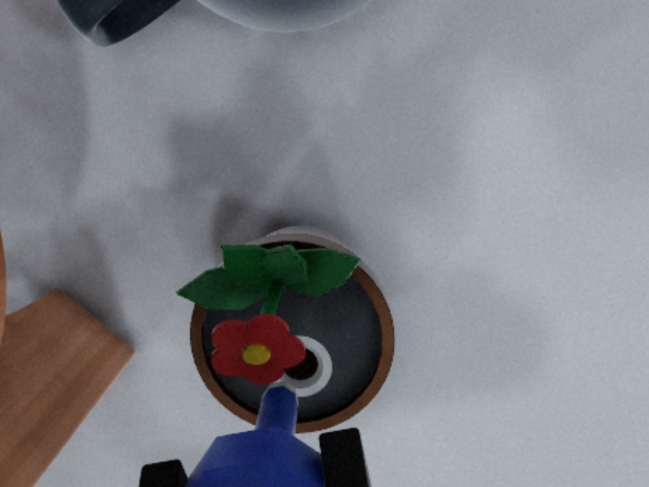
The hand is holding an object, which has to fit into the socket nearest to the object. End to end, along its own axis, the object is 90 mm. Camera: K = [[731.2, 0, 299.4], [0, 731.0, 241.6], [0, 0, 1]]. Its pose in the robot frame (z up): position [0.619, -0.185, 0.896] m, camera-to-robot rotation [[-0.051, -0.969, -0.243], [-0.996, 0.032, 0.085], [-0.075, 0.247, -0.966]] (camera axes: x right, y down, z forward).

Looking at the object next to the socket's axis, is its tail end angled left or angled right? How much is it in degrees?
1° right

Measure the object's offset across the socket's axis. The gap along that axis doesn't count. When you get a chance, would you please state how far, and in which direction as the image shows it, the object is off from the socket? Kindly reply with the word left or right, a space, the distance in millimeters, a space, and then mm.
left 3.8 mm

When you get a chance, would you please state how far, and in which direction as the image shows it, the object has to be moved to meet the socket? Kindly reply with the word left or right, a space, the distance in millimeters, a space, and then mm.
right 3.8 mm

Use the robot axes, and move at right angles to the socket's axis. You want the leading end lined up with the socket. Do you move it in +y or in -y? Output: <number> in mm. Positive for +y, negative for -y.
-3.7

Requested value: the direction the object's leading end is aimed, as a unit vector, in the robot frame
[-0.11, 0.04, -0.99]

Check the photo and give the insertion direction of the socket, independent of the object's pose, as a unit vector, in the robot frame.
[0.00, 0.00, -1.00]

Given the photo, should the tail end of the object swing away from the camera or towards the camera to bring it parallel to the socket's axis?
Away

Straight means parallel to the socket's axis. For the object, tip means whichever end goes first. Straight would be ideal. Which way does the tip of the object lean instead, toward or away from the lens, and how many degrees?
Away from the lens, 7°

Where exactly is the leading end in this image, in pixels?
[281, 394]

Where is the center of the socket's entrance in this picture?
[299, 366]

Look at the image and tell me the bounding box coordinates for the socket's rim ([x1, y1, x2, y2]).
[276, 345, 321, 387]

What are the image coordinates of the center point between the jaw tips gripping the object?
[257, 483]

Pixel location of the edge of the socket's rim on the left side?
[276, 361]

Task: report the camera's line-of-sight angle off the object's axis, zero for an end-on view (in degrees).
20

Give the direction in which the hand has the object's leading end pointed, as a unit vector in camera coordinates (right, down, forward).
[0.04, -0.14, 0.99]

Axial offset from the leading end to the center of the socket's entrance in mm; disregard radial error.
23.0 mm

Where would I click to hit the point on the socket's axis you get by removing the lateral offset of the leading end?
[293, 397]

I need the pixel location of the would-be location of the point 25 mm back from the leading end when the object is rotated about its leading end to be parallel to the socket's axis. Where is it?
[272, 436]

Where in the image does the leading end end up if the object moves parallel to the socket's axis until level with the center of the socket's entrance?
[288, 363]
